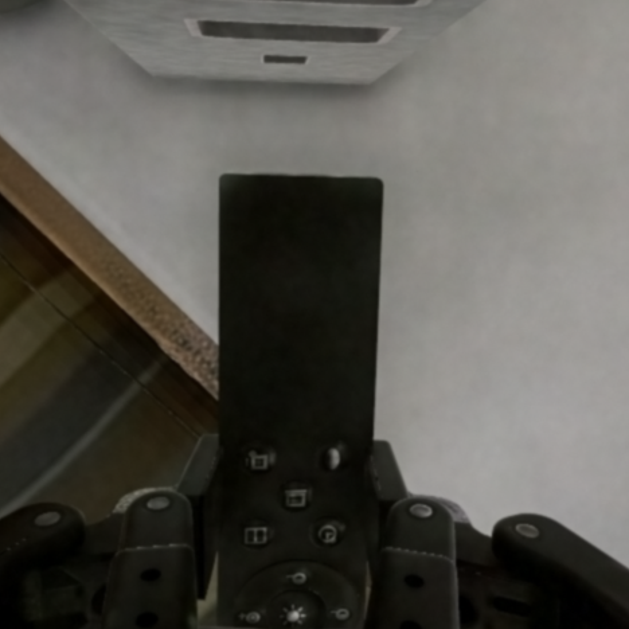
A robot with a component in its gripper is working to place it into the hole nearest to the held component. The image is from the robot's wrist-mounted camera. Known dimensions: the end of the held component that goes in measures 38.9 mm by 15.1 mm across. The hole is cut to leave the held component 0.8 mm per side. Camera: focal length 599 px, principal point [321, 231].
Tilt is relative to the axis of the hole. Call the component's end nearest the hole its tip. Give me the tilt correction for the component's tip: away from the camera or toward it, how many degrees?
Away from the camera, 2°
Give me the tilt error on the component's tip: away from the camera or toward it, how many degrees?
Toward the camera, 2°
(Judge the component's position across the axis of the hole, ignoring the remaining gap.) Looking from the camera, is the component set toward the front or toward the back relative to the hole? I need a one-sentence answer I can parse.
It is set toward the back.
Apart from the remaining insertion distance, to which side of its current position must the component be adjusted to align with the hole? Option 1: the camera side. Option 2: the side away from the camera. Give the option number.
1
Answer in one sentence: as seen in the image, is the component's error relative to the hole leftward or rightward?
Its error is rightward.
